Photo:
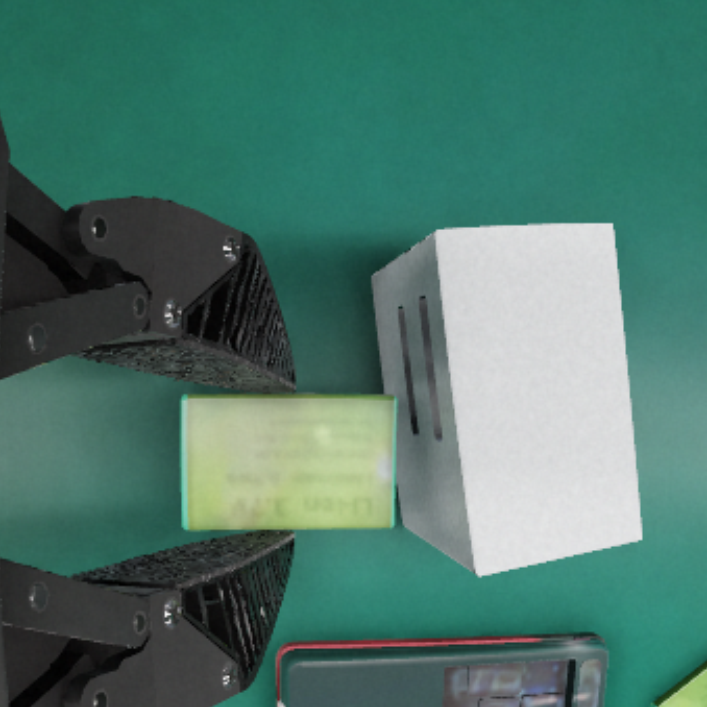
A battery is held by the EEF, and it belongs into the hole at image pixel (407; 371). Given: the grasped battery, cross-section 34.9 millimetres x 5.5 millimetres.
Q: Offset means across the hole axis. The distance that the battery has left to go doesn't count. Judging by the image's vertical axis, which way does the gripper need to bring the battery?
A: Up
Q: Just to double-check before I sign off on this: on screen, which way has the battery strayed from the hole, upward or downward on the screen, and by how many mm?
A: Downward, 24 mm
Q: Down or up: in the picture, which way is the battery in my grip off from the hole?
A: down
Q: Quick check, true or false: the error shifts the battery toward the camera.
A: True
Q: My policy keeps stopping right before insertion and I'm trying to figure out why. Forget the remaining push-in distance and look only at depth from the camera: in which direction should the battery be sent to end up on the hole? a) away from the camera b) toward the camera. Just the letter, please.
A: a
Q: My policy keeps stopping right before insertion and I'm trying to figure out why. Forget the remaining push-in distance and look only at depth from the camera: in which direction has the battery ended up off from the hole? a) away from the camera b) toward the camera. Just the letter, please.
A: b
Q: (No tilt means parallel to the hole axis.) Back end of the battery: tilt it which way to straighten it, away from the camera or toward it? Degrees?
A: Toward the camera, 7°
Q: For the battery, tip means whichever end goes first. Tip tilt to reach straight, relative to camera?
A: 7° away from the camera.
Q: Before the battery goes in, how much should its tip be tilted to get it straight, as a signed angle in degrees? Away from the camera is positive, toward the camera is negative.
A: +7°
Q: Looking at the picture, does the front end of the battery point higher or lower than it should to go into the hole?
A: lower
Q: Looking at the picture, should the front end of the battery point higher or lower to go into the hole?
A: higher
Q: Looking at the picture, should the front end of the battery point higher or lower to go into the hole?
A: higher
